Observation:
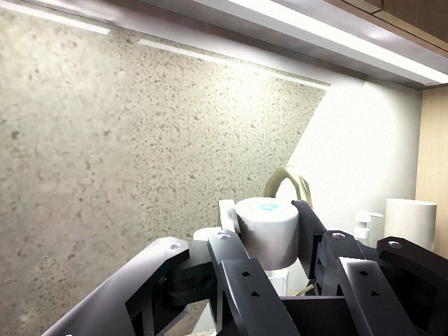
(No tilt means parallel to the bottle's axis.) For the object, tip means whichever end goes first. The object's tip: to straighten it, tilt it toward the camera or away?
Toward, by 15°.
